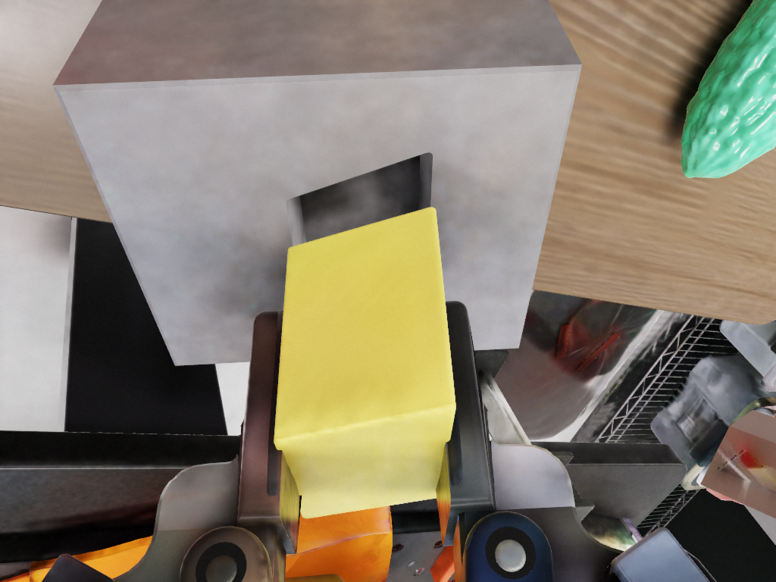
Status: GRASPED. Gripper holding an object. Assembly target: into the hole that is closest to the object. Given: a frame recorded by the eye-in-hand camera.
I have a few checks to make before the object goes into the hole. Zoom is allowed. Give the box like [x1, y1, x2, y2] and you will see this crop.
[120, 122, 580, 582]
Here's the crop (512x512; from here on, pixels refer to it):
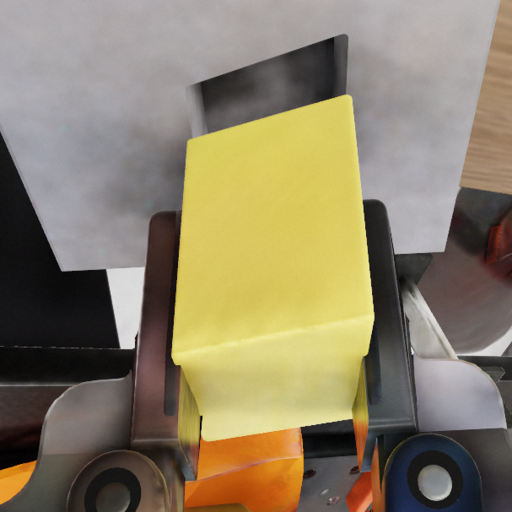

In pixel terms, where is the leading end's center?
(271, 187)

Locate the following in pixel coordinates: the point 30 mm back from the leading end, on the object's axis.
(275, 342)

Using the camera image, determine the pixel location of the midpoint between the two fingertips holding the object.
(270, 236)

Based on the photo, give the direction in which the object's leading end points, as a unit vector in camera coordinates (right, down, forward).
[-0.05, -0.81, 0.58]

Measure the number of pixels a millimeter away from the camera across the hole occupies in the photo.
3.8

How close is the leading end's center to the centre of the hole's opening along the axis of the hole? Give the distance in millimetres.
10.5 mm

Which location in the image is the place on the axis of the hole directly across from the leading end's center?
(270, 186)

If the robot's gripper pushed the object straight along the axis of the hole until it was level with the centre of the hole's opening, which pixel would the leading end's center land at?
(269, 147)

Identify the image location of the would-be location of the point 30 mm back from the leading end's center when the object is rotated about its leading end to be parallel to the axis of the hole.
(276, 331)

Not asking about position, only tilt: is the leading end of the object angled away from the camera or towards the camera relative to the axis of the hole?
Towards

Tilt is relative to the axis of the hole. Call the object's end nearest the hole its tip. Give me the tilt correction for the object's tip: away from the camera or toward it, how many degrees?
Away from the camera, 6.9°

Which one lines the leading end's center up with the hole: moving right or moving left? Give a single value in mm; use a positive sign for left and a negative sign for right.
0.1

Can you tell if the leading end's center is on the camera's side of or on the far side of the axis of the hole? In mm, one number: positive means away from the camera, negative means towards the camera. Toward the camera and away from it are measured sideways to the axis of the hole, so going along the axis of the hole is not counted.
0.4

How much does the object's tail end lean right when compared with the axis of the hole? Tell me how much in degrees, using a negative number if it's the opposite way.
-0.3
